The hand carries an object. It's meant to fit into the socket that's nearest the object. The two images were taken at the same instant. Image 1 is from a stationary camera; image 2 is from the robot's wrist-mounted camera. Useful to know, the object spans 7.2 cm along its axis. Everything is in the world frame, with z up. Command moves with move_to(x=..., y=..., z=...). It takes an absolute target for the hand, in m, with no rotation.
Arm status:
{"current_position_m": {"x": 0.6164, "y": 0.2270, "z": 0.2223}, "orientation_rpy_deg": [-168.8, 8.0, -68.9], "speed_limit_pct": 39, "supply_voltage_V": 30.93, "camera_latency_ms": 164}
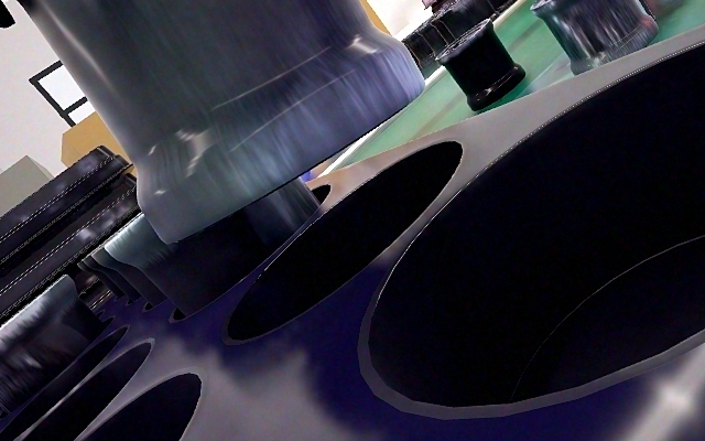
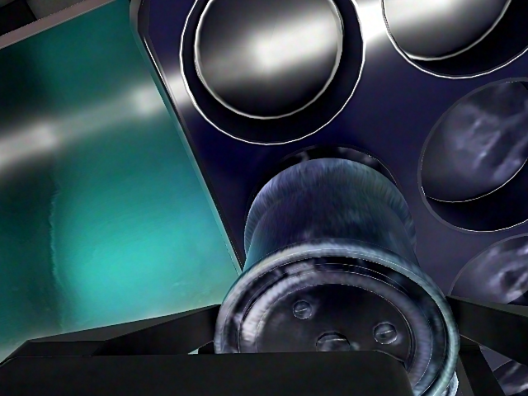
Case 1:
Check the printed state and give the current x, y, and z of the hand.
{"x": 0.6164, "y": 0.2270, "z": 0.2223}

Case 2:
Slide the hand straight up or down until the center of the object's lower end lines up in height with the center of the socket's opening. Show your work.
Now at {"x": 0.6164, "y": 0.2270, "z": 0.2223}
Move by {"x": 0.0000, "y": 0.0000, "z": -0.0207}
x: 0.6164 + 0.0000 = 0.6164
y: 0.2270 + 0.0000 = 0.2270
z: 0.2223 - 0.0207 = 0.2016
Answer: move_to(x=0.6164, y=0.2270, z=0.2016)
